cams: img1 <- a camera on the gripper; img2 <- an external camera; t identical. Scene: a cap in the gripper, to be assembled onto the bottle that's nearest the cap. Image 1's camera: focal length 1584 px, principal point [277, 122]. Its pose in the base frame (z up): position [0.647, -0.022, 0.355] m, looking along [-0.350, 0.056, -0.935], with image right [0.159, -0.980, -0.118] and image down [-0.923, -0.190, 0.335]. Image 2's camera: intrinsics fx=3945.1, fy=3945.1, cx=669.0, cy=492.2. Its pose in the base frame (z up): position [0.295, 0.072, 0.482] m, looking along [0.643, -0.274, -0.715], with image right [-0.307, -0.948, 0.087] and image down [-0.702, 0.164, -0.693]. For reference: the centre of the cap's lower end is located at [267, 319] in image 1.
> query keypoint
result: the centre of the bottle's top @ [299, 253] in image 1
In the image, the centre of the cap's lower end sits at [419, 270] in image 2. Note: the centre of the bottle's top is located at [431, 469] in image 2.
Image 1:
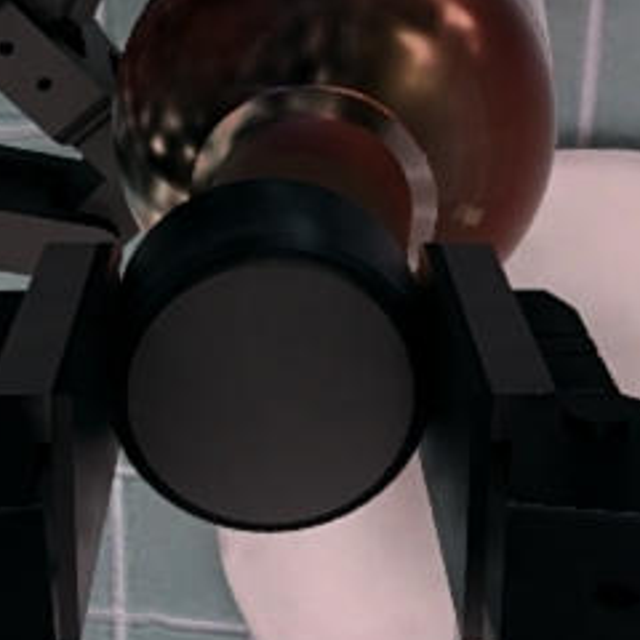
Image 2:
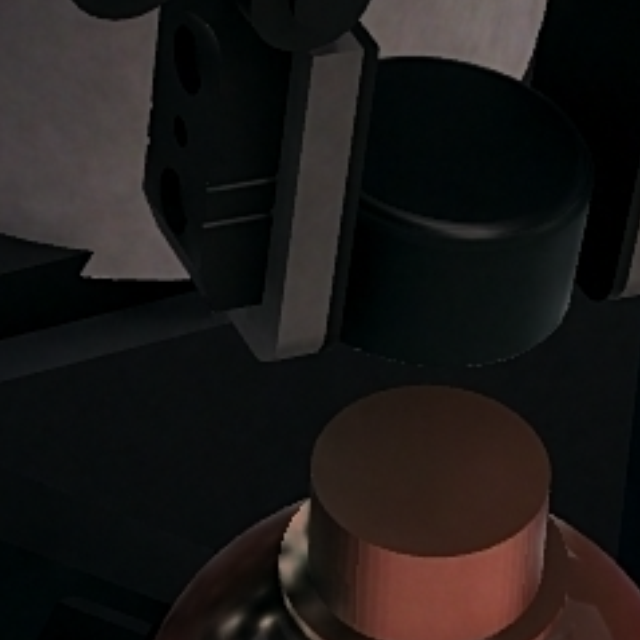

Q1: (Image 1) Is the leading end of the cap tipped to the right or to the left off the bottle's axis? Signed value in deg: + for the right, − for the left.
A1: -7
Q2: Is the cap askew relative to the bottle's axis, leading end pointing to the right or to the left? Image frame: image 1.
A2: left
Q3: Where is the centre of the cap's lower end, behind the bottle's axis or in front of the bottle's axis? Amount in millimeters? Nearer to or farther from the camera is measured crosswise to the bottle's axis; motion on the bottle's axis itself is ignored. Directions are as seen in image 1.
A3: 3.8 mm in front
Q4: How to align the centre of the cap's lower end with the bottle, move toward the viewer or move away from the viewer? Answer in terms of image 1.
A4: away
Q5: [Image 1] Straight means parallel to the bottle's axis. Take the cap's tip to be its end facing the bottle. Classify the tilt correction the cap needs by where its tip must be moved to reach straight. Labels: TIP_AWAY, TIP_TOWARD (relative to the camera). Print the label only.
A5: TIP_TOWARD
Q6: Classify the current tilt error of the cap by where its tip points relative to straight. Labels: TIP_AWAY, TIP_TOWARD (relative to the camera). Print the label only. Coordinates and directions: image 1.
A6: TIP_AWAY
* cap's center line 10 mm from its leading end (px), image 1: [269, 364]
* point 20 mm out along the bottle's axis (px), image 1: [279, 332]
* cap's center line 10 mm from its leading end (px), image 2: [435, 191]
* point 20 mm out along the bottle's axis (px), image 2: [439, 330]
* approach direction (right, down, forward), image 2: [-0.09, 0.69, 0.72]
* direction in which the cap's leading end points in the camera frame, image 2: [-0.20, 0.74, 0.64]
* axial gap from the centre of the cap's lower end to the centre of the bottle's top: 25.0 mm
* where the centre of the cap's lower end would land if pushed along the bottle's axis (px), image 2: [409, 445]
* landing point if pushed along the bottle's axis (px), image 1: [294, 221]
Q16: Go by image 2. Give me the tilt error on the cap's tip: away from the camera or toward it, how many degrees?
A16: Toward the camera, 5°
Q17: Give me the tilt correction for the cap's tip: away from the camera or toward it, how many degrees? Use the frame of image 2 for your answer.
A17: Away from the camera, 5°
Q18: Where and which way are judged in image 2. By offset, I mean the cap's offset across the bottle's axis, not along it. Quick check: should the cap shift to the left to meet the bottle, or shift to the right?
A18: It should shift to the right.
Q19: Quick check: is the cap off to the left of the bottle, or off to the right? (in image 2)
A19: It's off to the left.
